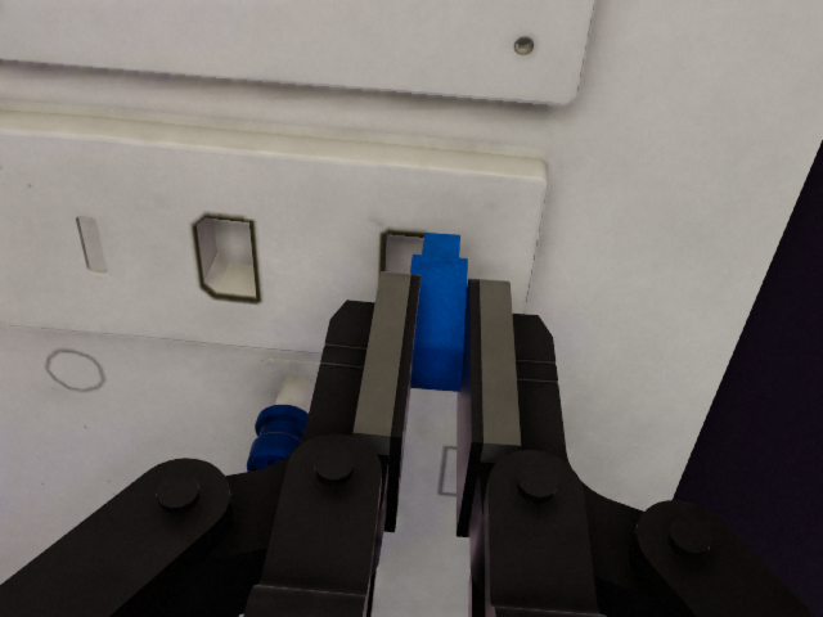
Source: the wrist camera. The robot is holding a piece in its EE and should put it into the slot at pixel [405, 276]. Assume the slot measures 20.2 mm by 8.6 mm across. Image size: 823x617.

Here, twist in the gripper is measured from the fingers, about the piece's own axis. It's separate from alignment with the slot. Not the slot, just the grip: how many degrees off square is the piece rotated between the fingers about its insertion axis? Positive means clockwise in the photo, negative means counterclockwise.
-3°
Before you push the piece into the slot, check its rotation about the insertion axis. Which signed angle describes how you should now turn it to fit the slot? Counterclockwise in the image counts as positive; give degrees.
-3°
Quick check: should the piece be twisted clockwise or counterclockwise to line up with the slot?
clockwise
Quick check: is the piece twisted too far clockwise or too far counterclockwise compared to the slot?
counterclockwise
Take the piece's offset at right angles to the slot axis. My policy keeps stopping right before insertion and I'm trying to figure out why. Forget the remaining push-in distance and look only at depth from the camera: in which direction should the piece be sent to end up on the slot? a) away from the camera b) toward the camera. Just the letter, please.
a
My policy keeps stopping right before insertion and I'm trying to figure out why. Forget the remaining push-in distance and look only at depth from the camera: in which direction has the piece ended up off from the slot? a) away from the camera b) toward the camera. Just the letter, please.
b
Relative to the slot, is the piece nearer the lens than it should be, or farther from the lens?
Nearer
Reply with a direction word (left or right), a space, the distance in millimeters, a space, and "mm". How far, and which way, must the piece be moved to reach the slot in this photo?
left 6.9 mm
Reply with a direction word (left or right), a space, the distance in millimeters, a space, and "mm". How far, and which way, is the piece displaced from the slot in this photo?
right 6.9 mm
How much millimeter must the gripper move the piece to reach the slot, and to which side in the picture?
6.9 mm to the left
